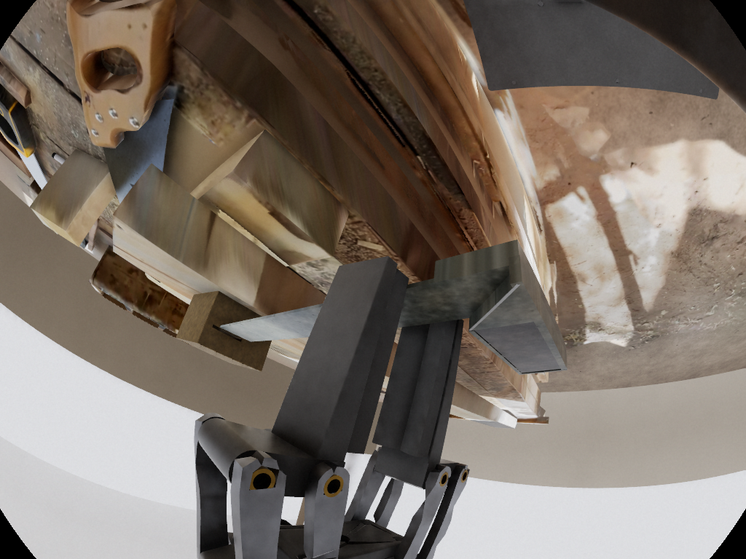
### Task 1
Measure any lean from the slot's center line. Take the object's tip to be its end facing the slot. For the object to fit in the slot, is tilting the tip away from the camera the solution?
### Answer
No
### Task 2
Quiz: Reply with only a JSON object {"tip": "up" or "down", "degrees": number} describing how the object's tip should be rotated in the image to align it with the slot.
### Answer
{"tip": "up", "degrees": 5.1}
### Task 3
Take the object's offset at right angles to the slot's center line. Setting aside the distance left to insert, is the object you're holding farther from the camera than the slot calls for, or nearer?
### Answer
Farther
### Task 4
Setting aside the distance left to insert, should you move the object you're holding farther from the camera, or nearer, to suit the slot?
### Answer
Nearer
